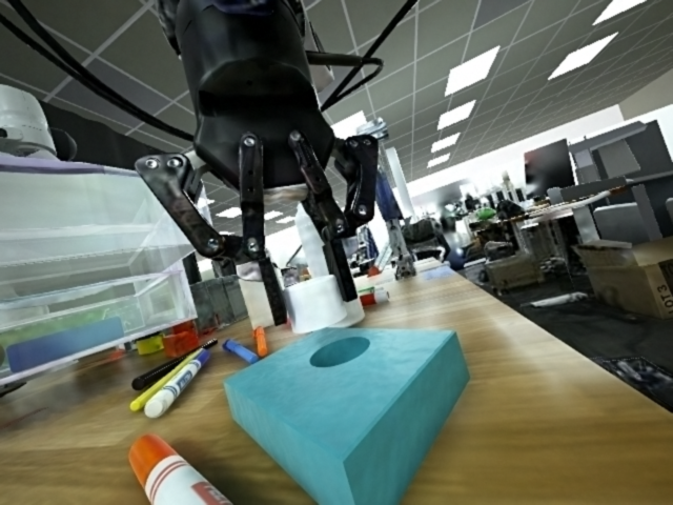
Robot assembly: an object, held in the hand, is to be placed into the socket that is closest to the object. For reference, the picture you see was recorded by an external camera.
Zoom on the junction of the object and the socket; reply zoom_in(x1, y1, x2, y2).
zoom_in(270, 260, 410, 400)
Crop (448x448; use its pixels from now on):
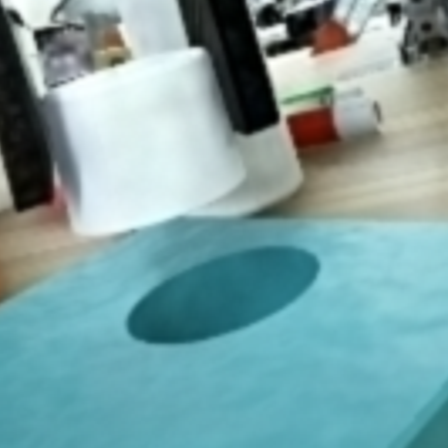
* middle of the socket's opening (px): (222, 290)
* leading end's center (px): (160, 199)
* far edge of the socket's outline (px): (211, 259)
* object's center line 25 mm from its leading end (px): (124, 74)
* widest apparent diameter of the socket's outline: 204 px
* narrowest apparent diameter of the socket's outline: 75 px
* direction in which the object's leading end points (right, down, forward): [0.28, 0.96, -0.05]
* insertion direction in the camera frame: [0.29, 0.96, -0.04]
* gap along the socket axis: 17.4 mm
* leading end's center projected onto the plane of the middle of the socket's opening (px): (185, 287)
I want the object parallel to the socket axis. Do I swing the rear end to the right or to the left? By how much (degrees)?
left, 1°
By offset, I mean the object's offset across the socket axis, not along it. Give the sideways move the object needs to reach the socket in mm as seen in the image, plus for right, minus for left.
+6.4 mm
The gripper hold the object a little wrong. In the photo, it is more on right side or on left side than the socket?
Left side
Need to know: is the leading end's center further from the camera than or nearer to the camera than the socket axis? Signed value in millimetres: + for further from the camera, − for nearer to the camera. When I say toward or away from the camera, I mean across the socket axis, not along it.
7.8
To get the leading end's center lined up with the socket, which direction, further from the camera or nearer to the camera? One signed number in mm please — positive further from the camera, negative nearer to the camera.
-7.8
